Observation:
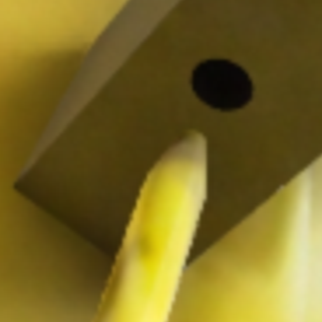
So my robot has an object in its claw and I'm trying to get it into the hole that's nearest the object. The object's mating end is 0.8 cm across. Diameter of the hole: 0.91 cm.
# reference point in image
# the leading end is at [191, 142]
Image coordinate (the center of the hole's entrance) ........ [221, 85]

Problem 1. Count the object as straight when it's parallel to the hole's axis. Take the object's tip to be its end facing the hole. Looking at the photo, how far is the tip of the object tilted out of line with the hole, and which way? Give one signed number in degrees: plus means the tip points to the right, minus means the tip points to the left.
-3.8°
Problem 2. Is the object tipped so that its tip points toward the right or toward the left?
Its tip points toward the left.
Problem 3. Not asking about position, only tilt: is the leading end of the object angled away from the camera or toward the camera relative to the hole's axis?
Away
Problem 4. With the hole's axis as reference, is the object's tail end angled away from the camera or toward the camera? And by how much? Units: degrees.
Toward, 10.6°
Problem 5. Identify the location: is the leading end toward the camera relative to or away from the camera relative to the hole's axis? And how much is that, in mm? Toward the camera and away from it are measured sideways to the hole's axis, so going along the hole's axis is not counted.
Toward, 0.5 mm
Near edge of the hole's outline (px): [232, 61]
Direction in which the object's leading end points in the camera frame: [0.30, -0.69, 0.66]
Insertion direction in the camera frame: [0.40, -0.76, 0.51]
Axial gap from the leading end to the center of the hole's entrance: 13.0 mm
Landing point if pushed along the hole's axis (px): [220, 81]
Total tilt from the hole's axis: 11.2°
